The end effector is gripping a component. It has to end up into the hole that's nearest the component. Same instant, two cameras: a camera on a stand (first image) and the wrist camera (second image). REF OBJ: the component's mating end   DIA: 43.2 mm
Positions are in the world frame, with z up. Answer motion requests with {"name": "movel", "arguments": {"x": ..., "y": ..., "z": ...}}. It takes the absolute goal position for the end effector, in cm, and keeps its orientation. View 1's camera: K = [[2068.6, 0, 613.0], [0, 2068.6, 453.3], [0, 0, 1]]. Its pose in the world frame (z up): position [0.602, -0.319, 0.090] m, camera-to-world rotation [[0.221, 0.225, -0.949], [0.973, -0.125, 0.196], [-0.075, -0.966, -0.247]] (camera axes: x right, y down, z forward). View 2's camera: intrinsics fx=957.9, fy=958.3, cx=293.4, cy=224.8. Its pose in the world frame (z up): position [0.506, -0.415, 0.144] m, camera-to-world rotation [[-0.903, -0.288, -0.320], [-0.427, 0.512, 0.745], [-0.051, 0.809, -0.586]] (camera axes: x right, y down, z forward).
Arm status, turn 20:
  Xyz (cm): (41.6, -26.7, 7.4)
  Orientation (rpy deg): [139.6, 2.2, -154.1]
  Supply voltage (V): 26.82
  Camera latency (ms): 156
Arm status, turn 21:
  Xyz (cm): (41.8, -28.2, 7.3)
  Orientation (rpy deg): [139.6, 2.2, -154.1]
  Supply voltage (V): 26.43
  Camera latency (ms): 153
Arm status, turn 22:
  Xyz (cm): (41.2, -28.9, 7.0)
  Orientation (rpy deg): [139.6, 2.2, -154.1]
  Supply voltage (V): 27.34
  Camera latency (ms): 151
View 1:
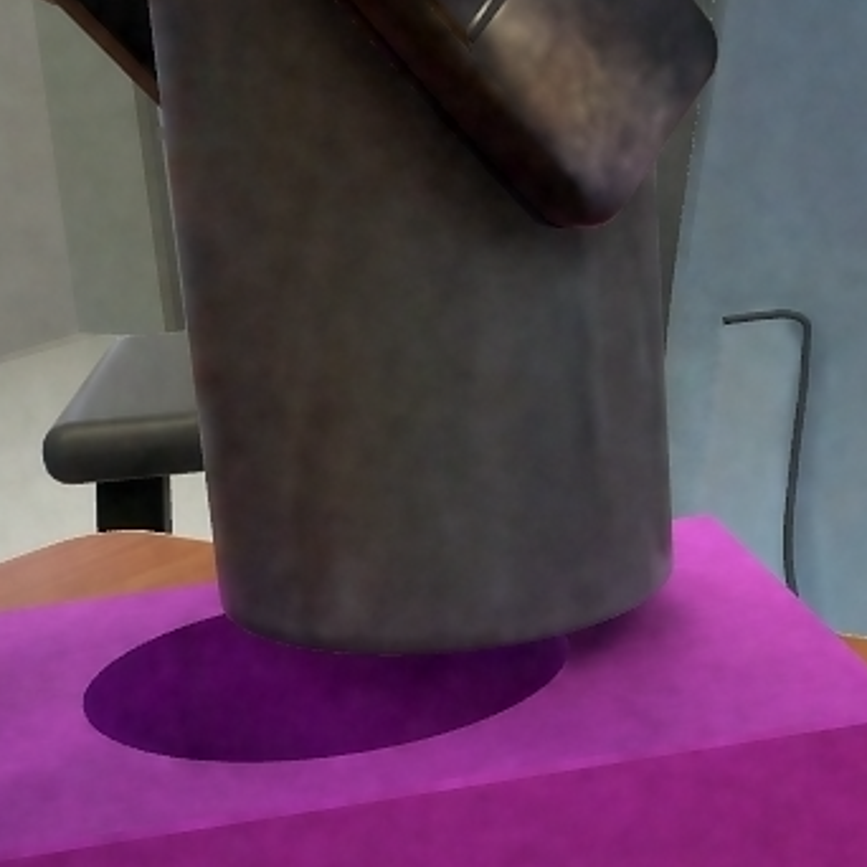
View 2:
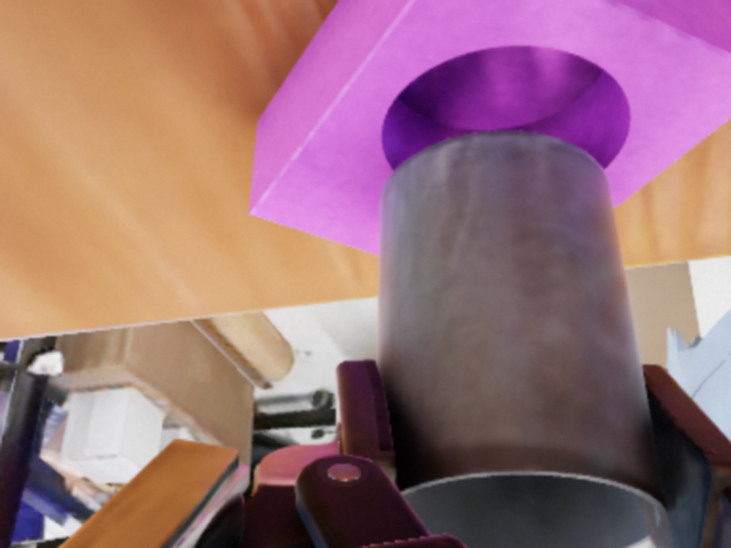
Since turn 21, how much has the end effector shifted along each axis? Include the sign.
(-0.6, -0.7, -0.3)
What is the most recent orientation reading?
[139.6, 2.2, -154.1]
